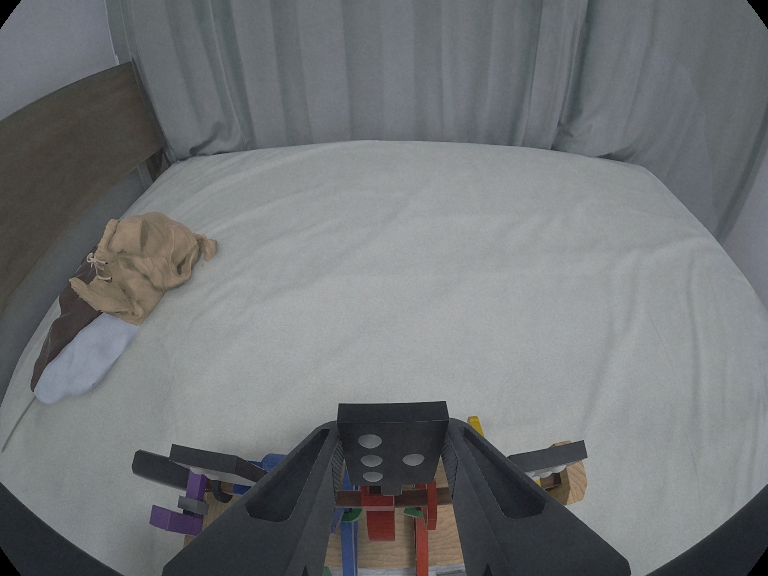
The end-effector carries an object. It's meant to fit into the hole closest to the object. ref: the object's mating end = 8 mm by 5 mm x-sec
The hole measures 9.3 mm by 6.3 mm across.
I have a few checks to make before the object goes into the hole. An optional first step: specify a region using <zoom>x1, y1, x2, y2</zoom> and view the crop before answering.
<zoom>330, 440, 440, 550</zoom>
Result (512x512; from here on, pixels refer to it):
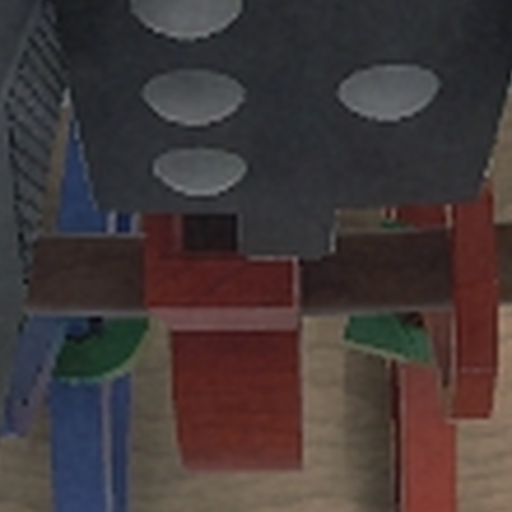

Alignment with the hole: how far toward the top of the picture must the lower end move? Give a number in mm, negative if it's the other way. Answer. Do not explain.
+4

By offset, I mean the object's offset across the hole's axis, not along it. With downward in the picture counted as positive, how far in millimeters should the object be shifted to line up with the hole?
-4 mm

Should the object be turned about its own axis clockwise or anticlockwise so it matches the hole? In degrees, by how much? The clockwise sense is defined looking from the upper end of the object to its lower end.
clockwise, 1°

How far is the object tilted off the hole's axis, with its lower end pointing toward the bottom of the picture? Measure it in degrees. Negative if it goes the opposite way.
+14

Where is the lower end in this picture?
x=284, y=243

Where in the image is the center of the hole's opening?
x=219, y=219

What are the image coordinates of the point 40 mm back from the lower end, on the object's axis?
x=290, y=20

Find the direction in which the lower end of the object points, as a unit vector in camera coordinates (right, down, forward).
[0.01, 0.86, 0.51]

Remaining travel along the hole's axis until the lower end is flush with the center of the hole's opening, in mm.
Can't tell exactly from nearly end-on: probably 7 to 23 mm. A side view would settle it.

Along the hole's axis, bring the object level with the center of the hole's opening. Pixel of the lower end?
x=287, y=258
